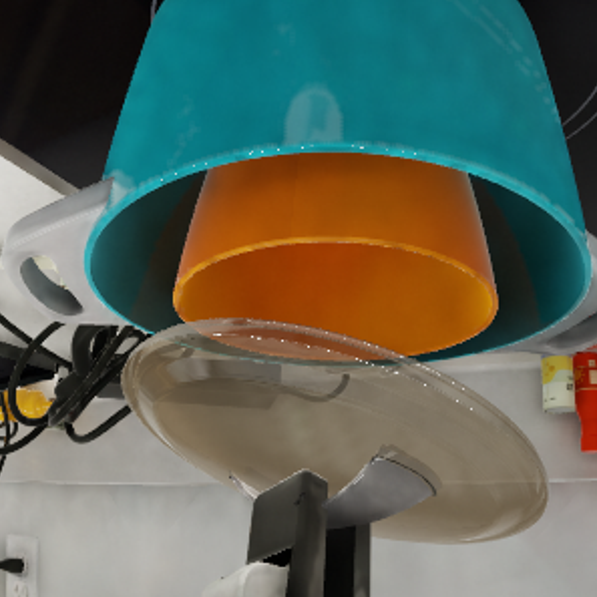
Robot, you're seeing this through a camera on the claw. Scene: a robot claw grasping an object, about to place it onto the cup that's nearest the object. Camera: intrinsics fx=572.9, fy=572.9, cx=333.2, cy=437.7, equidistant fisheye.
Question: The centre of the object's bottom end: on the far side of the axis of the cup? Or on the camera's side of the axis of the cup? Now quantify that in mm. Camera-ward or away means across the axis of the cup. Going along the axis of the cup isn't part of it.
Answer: 18 mm to the far side
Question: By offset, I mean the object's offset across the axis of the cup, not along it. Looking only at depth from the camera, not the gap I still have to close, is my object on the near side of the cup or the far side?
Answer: It's on the far side.
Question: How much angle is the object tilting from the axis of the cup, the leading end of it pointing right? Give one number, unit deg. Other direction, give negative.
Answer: 15.4
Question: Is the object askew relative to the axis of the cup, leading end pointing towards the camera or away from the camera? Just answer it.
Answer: Away
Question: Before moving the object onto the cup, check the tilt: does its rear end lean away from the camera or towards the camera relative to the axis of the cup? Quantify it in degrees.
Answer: 15.0° towards
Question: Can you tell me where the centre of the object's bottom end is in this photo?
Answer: [330, 450]
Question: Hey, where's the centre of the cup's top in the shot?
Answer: [335, 316]
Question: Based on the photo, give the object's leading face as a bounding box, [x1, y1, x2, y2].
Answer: [132, 317, 545, 528]
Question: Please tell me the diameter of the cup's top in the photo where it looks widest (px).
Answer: 326
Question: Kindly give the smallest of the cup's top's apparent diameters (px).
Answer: 121
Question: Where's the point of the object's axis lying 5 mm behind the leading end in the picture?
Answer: [325, 467]
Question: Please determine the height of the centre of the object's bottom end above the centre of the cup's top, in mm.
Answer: 30
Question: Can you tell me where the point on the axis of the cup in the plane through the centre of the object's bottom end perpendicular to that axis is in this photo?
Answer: [332, 440]
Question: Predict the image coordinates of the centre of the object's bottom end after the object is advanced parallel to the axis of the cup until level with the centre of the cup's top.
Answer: [333, 339]
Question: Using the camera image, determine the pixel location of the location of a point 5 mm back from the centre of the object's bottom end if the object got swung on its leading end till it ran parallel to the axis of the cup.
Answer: [330, 469]
